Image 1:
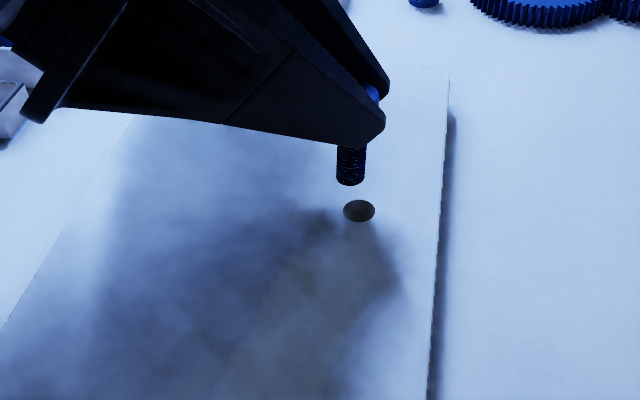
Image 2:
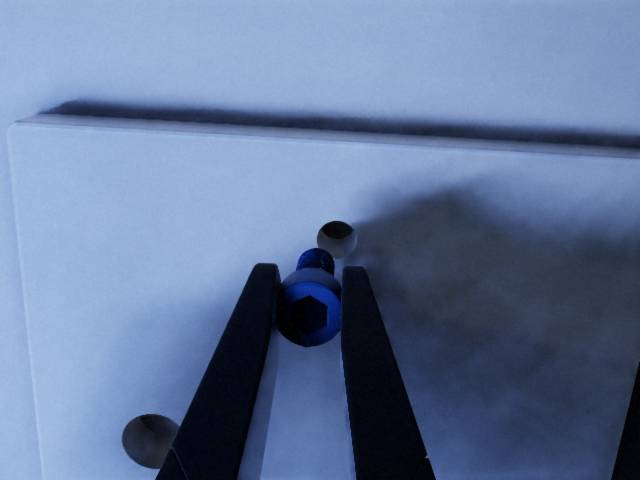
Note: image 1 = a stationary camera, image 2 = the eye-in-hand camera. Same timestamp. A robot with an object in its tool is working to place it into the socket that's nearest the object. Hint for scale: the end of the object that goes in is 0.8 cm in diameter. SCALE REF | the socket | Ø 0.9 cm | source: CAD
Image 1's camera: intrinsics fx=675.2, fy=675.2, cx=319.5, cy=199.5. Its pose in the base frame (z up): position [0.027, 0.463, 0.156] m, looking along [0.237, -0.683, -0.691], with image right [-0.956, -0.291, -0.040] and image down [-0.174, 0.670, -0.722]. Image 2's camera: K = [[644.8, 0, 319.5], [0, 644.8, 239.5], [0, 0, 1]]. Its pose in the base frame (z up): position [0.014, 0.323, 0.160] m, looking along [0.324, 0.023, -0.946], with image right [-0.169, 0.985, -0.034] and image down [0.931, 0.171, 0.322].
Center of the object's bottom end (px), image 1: (350, 177)
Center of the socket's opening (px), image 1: (359, 210)
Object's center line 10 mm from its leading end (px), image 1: (351, 149)
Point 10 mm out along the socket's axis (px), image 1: (359, 184)
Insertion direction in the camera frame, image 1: [0.04, 0.72, 0.69]
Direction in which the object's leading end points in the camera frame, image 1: [-0.01, 0.72, 0.69]
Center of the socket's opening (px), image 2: (336, 240)
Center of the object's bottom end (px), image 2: (316, 264)
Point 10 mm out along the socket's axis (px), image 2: (336, 255)
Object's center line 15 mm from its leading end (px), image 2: (312, 288)
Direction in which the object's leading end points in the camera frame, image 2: [0.04, -0.28, 0.96]
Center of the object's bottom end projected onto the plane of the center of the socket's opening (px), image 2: (317, 251)
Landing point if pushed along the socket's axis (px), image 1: (350, 199)

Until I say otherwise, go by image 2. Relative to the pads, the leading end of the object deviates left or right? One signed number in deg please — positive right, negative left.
0

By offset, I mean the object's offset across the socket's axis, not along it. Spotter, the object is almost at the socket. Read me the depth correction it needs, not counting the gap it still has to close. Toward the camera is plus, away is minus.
+3.1 mm

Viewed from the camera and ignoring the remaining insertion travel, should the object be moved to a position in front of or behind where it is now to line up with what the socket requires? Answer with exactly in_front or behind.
in_front

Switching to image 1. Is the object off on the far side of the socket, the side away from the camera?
Yes

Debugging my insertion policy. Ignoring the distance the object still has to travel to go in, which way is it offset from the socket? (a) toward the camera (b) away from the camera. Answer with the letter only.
b

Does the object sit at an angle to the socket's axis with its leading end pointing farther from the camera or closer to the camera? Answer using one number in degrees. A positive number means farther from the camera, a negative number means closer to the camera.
0
